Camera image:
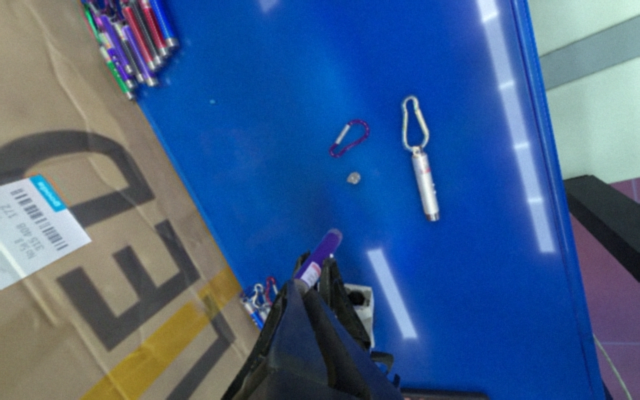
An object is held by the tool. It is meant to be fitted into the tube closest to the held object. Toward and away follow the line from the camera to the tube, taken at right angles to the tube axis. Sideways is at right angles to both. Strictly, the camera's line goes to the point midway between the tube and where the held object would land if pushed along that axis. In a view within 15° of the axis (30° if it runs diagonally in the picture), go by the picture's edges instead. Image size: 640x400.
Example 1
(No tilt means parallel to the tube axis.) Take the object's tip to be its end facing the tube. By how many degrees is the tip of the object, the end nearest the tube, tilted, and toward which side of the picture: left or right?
23° to the left
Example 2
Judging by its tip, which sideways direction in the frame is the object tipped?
Left
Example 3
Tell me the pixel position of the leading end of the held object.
(297, 289)
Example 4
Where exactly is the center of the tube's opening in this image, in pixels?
(299, 287)
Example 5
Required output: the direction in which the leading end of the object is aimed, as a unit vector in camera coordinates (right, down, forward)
[-0.05, -0.44, 0.90]
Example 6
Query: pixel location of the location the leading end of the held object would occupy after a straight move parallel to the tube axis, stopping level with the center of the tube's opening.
(299, 287)
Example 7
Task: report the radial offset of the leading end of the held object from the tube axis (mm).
0.2 mm
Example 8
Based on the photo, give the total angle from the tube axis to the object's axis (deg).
25 deg
